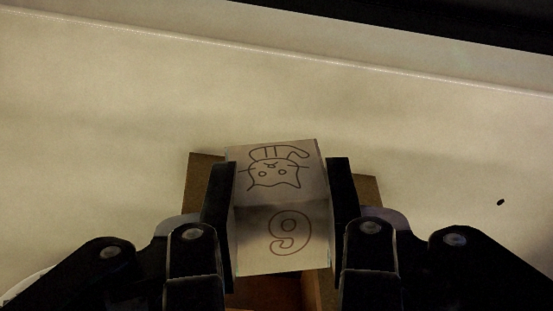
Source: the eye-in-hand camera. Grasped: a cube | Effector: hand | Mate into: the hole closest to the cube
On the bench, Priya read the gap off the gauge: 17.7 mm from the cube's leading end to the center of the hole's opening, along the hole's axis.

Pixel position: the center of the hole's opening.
(269, 275)

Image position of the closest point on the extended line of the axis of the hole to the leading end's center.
(279, 240)

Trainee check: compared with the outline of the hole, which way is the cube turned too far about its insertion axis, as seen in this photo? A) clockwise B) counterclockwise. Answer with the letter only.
B

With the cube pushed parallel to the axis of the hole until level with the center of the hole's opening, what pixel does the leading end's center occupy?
(268, 275)

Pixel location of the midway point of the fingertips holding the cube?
(280, 189)

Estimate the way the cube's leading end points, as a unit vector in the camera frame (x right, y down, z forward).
[0.03, 0.80, 0.60]

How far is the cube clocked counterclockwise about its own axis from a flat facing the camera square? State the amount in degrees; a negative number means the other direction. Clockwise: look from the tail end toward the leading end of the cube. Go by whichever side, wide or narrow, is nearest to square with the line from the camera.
5

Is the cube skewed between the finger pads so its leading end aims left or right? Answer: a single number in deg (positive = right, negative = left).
0

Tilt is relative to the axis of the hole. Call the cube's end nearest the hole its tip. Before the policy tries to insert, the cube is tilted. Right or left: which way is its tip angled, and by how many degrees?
Right, 13 degrees

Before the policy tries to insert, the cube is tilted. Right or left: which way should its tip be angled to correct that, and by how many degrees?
Left, 13 degrees

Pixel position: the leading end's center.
(278, 239)

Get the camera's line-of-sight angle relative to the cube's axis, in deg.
45°
